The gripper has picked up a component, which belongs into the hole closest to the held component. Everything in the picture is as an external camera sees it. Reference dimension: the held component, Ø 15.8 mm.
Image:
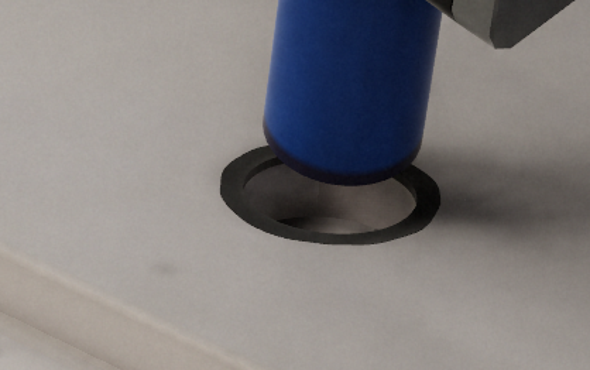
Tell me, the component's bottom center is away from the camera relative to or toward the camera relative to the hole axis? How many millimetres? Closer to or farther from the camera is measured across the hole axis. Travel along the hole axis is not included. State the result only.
away, 2.2 mm

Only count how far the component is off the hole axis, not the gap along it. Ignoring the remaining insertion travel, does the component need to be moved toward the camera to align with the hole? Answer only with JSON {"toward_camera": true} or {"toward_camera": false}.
{"toward_camera": true}

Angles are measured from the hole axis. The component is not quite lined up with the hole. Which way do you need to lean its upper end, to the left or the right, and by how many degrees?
To the left, 2°

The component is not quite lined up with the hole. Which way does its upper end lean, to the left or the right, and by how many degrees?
To the right, 2°

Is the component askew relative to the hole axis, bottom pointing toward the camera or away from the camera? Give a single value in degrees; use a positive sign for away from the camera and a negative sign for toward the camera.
17

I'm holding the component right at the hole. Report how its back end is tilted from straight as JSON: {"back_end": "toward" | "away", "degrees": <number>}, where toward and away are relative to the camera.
{"back_end": "toward", "degrees": 17}

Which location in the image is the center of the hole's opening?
(330, 192)

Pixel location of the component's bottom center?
(342, 132)

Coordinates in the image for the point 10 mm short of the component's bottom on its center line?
(352, 59)

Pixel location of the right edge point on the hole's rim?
(417, 200)

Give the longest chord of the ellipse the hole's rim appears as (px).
175 px

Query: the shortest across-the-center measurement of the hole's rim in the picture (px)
80 px

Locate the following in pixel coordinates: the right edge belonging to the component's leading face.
(422, 141)

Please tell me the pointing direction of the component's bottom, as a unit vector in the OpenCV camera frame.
[-0.12, 0.66, 0.74]

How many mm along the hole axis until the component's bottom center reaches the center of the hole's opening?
5.6 mm

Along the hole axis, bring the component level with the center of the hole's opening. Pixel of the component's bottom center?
(337, 182)

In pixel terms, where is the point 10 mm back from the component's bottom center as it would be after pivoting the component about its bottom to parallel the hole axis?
(350, 40)

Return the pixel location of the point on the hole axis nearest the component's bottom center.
(334, 141)

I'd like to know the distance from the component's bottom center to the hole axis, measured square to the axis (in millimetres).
2.3 mm

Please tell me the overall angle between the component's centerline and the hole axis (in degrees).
18°
